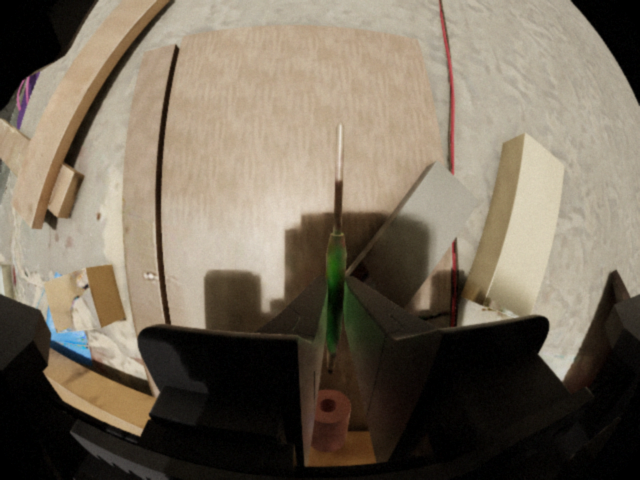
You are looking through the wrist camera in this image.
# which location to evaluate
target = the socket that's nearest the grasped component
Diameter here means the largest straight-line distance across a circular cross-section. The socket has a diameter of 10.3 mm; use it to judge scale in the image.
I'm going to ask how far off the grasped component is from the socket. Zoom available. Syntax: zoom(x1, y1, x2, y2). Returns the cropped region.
zoom(250, 310, 390, 450)
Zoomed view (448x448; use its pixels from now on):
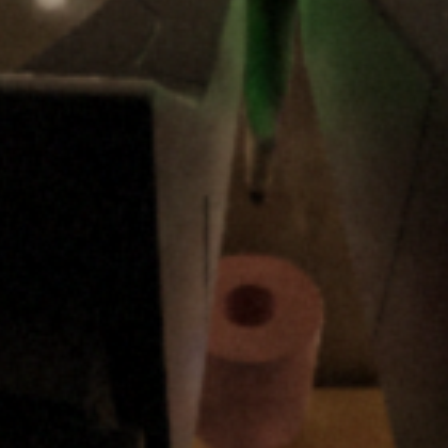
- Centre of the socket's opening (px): [250, 305]
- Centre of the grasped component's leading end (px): [257, 199]
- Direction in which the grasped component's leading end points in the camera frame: [-0.02, 0.96, 0.27]
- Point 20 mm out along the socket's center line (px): [253, 236]
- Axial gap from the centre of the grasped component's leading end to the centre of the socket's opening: 31.8 mm
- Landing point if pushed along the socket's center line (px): [251, 315]
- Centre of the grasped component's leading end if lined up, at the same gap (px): [255, 189]
